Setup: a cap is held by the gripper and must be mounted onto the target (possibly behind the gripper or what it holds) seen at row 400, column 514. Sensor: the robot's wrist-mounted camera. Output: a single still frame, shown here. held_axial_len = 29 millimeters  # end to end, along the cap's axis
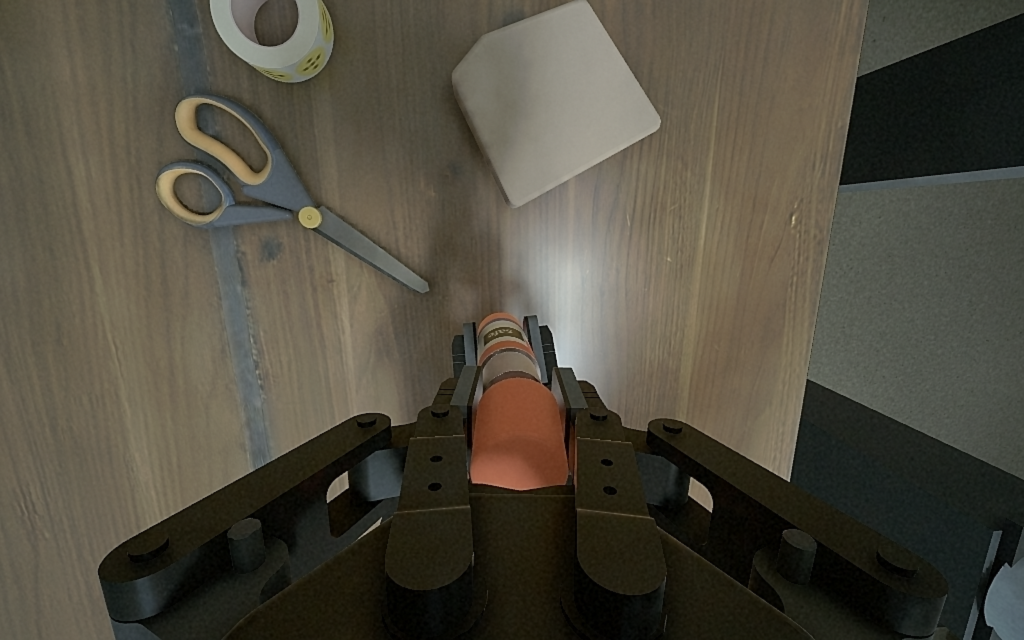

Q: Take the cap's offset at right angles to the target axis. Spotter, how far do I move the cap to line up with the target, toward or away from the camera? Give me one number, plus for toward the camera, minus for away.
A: -3.1 mm
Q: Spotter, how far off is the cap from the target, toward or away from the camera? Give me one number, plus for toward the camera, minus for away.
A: +3.1 mm
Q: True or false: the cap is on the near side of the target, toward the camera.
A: True
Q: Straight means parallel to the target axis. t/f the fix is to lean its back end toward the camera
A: true
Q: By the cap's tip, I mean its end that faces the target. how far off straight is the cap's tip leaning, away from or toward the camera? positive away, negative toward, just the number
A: -7.8°
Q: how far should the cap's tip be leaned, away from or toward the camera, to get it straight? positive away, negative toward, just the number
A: +7.8°
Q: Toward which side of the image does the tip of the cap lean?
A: Right
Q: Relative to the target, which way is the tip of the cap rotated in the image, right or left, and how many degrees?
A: Right, 6.3 degrees
